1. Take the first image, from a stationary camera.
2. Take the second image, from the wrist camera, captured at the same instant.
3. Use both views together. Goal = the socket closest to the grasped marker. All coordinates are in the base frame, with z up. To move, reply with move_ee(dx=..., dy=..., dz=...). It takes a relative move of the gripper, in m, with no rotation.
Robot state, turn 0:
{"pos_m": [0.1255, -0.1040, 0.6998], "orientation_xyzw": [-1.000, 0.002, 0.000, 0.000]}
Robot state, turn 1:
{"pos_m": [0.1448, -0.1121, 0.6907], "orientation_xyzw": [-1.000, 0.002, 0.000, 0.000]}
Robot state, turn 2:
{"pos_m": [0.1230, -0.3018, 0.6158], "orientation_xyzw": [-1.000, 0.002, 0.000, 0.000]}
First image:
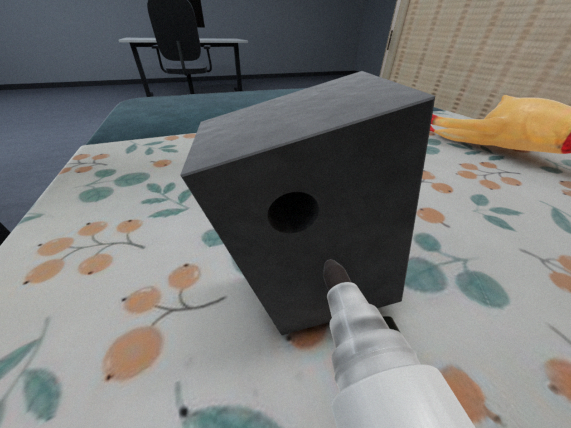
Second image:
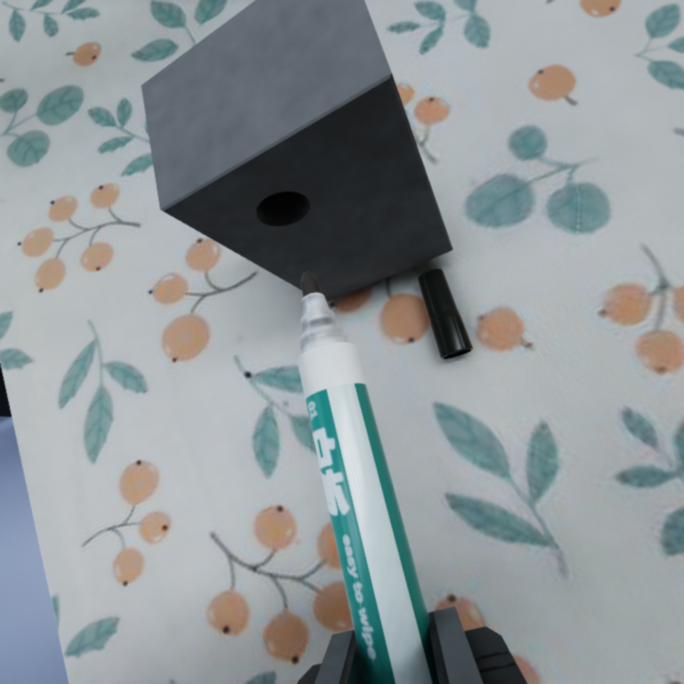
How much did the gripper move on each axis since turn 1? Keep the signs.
[-0.0218, -0.1897, -0.0749]
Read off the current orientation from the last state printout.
[-1.000, 0.002, 0.000, 0.000]
